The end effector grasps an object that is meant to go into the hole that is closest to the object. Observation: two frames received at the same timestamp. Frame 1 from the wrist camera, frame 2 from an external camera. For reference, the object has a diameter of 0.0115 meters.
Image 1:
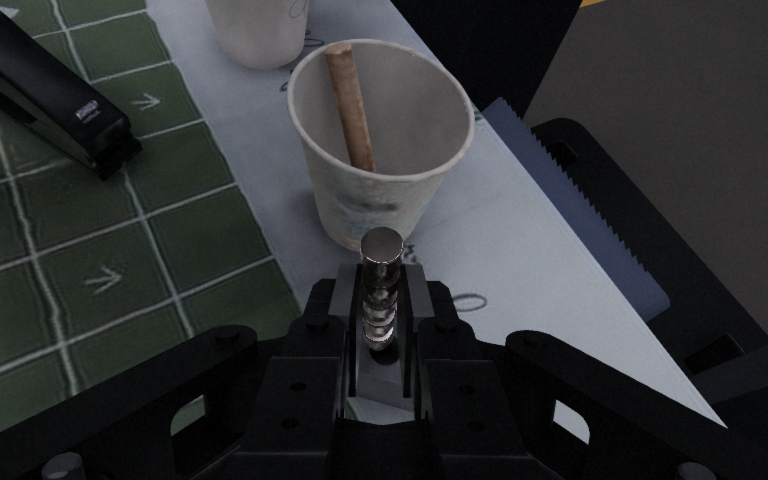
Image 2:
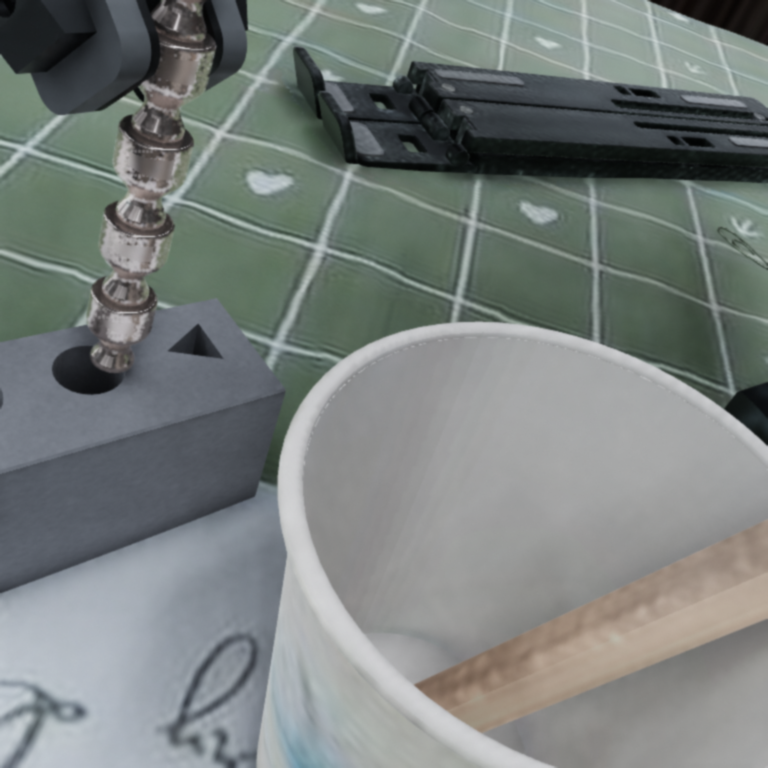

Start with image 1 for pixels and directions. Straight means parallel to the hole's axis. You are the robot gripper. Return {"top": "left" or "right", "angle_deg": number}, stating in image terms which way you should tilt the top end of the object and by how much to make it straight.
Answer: {"top": "right", "angle_deg": 5}
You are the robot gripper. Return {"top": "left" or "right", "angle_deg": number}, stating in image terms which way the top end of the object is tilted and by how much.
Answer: {"top": "left", "angle_deg": 5}
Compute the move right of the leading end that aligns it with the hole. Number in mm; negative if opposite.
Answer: +4
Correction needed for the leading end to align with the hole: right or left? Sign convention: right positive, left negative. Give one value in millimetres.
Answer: +4
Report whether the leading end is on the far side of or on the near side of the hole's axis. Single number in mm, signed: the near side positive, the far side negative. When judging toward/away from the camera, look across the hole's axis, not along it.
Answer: -1
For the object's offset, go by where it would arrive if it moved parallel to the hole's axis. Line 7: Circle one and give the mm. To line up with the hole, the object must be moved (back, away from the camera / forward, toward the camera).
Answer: Forward, toward the camera, 1 mm
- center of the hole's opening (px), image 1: [385, 349]
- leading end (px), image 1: [378, 341]
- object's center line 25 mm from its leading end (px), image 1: [379, 318]
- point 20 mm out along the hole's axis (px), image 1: [392, 332]
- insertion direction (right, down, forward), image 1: [-0.12, 0.48, 0.87]
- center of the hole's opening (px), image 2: [89, 369]
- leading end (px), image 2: [111, 360]
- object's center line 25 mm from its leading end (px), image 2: [133, 250]
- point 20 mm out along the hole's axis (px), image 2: [94, 287]
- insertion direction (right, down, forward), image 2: [-0.28, 0.70, 0.66]
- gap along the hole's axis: 2 mm
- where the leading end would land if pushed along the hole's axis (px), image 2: [110, 369]
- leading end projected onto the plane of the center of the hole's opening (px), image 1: [377, 343]
